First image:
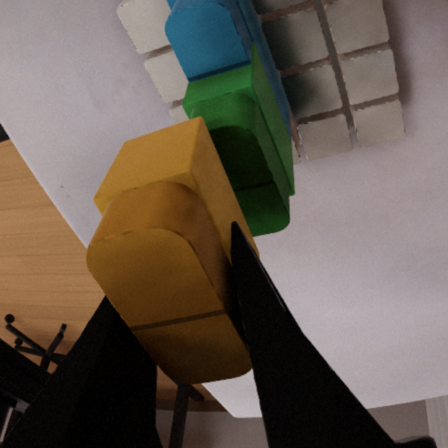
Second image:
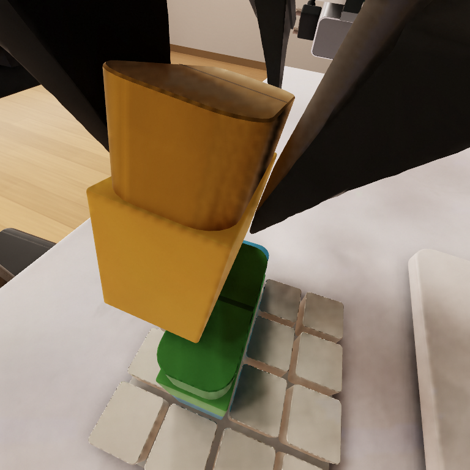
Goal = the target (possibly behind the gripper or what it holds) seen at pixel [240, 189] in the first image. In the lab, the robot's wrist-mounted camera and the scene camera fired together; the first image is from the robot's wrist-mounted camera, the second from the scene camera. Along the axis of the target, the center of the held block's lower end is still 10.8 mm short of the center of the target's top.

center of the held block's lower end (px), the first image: (195, 202)
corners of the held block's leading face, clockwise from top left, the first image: (123, 141), (201, 115), (259, 254), (190, 271)
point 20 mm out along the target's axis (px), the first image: (237, 229)
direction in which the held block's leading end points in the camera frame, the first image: [0.05, -0.38, 0.92]
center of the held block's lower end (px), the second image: (195, 254)
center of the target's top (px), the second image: (220, 297)
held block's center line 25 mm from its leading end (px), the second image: (206, 200)
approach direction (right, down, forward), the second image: [-0.07, 0.65, 0.75]
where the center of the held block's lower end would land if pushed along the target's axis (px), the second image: (196, 270)
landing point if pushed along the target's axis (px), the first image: (198, 181)
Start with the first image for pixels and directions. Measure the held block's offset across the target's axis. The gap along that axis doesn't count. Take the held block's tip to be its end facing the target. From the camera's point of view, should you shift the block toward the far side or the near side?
The far side
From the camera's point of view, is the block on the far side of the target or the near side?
The near side
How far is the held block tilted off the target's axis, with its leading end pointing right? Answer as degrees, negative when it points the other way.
-1
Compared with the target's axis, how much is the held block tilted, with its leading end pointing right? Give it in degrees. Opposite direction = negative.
-1
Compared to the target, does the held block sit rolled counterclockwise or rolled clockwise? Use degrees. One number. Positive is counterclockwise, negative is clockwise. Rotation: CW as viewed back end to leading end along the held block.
0
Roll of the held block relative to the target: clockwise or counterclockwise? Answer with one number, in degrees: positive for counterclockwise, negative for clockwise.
0
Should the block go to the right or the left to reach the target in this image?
The right
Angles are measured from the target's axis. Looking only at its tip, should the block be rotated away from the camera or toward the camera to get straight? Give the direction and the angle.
Toward the camera, 14°
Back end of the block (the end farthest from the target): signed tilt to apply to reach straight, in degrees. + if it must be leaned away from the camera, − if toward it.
14°
